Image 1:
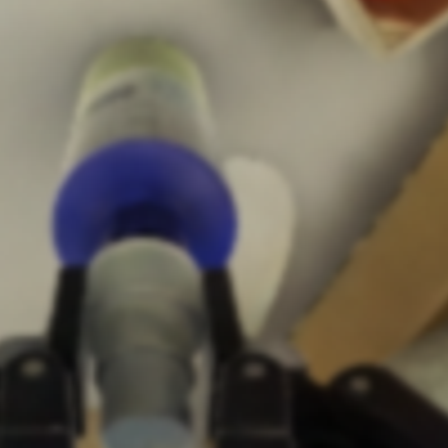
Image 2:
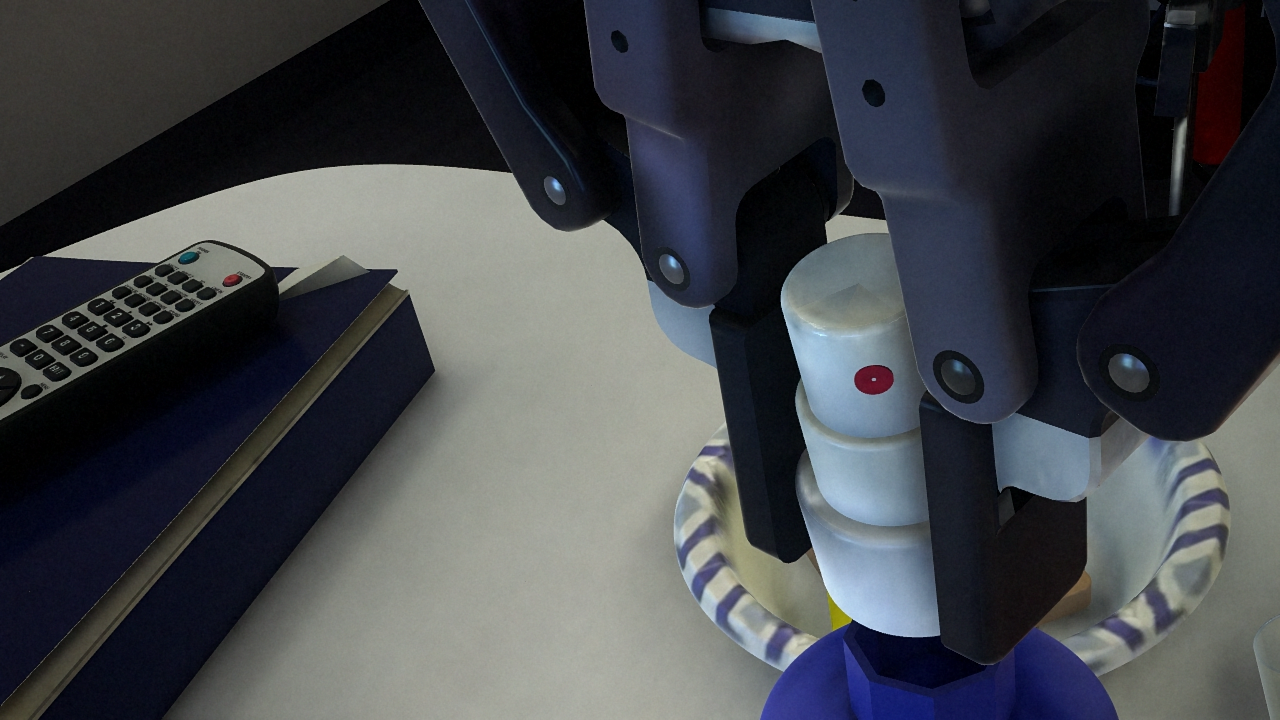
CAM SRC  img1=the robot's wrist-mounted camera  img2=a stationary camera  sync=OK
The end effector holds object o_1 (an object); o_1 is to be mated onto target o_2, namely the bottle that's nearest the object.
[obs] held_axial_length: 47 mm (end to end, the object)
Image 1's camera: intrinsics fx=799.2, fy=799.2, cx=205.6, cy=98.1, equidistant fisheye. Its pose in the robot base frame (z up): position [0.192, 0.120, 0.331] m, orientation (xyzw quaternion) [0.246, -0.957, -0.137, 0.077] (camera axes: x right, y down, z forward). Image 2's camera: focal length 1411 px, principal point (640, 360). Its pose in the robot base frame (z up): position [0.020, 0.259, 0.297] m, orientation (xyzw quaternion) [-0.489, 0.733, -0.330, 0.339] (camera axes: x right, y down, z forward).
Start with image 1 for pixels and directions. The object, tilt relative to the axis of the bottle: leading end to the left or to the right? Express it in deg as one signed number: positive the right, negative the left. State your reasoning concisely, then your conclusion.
Leading end at (142, 283)
30 mm back along its center line: (142, 376)
If it were straight, that would be at (144, 359)
The difference has a component of 2.1 px to the left
At about 4.96 px/mm, that's 2.1 / 4.96 = 0.4 mm
Its back end leans asin(0.4 / 30) = 1° that way, so its leading end points to the right
=> 1
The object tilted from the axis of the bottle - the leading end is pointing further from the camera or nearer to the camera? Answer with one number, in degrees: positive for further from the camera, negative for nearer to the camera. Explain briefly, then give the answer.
If it were straight, the object would be seen about 31° from end-on
It's seen about 40° from end-on
Its back end leans 40 - 31 = 9° further from the camera, so its leading end points nearer to the camera
=> -9
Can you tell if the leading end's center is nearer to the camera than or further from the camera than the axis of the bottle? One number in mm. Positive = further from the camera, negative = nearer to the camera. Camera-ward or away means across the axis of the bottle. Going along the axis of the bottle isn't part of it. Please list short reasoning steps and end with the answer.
Image 1: leading end at (142, 283), bottle at (143, 263)
Image 2: leading end at (926, 552), bottle at (926, 633)
Let g be the gap along the axis, d the offset away from image 1's camera, and s the offset to the right in image 1
s ≈ -0.4 mm
In image 1 it looks 4.7 mm out along the axis: 0.49 g + 0.87 d = 4.7
In image 2 it looks 10.2 mm out along the axis: 0.7 g - 0.56 d - 0.45 s = 10.2
Solving: g = 12.8 mm, d = -1.8 mm
=> -1.8
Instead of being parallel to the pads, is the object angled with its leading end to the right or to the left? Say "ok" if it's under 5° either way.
ok
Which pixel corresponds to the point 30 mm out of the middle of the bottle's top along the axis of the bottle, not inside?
(145, 331)
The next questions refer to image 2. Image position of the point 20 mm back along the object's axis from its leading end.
(899, 445)
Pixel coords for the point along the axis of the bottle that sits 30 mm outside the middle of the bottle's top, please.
(911, 459)
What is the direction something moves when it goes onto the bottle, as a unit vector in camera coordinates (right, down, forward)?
[0.17, 0.82, 0.55]
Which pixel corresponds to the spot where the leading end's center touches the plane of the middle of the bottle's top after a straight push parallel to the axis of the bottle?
(932, 623)
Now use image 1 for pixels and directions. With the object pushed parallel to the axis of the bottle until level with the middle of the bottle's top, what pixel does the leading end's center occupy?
(142, 257)
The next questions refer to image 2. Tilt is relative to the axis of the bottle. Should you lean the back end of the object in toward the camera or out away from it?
away
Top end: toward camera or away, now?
toward
